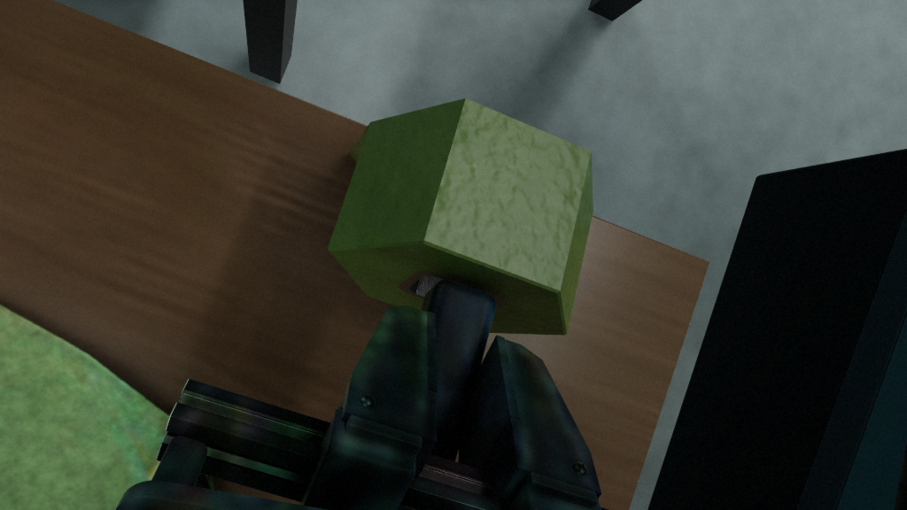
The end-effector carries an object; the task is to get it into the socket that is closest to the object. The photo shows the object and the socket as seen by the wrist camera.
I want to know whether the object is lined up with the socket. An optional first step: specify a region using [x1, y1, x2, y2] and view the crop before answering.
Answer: [380, 220, 570, 410]
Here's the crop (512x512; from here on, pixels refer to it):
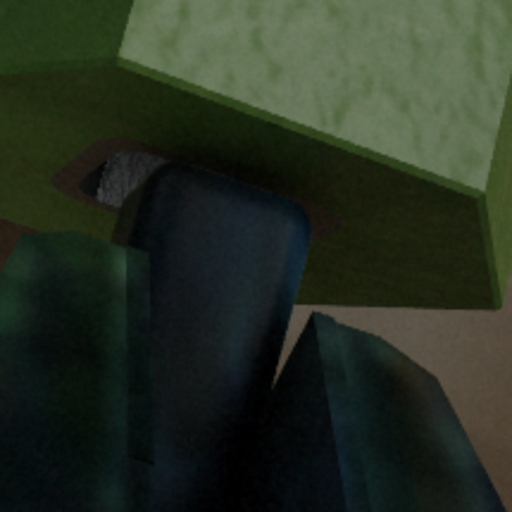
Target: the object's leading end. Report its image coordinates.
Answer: [222, 193]
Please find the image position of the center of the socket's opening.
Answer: [191, 202]
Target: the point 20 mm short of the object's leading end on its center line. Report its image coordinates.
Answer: [161, 406]
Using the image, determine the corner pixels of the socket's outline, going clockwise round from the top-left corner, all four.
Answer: [68, 190], [126, 144], [324, 216], [250, 254]
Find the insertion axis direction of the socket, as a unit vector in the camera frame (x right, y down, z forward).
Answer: [0.25, -0.91, 0.33]
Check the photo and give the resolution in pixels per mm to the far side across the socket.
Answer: 3.0
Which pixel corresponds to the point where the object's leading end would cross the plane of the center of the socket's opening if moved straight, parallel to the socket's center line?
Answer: [228, 170]
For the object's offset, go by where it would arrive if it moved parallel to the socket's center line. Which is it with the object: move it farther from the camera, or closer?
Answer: Move it farther from the camera, 13 mm.
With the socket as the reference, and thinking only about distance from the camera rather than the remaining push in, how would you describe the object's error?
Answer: Closer to the camera than the target
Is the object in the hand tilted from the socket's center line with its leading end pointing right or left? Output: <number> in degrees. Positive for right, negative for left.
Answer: 1
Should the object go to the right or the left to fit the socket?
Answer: It should go to the left.
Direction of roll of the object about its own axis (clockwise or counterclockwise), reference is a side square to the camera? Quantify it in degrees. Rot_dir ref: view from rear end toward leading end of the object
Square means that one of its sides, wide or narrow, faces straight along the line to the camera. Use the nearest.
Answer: Clockwise, 11°
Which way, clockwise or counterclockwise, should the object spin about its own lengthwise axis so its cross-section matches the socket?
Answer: Clockwise
